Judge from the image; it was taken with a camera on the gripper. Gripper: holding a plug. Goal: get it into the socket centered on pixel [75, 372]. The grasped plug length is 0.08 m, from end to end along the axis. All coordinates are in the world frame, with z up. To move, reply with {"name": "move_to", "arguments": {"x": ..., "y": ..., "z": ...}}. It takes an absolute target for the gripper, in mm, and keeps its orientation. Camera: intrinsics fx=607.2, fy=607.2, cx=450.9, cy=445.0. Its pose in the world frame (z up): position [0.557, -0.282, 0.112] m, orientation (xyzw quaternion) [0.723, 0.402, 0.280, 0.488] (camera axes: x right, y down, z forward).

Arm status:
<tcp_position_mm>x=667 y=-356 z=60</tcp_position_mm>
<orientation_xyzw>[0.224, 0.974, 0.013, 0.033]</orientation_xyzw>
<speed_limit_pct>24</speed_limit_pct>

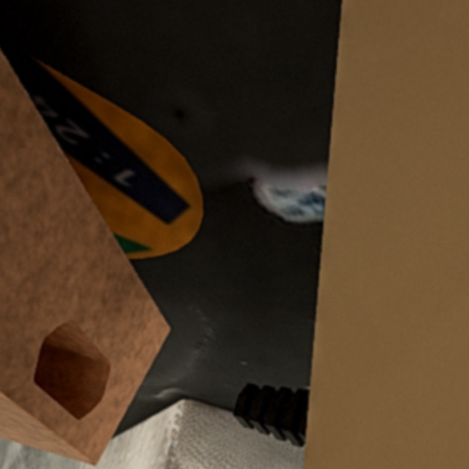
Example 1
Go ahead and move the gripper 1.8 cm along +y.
{"name": "move_to", "arguments": {"x": 667, "y": -338, "z": 60}}
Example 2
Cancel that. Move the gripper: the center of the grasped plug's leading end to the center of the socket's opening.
{"name": "move_to", "arguments": {"x": 634, "y": -370, "z": 62}}
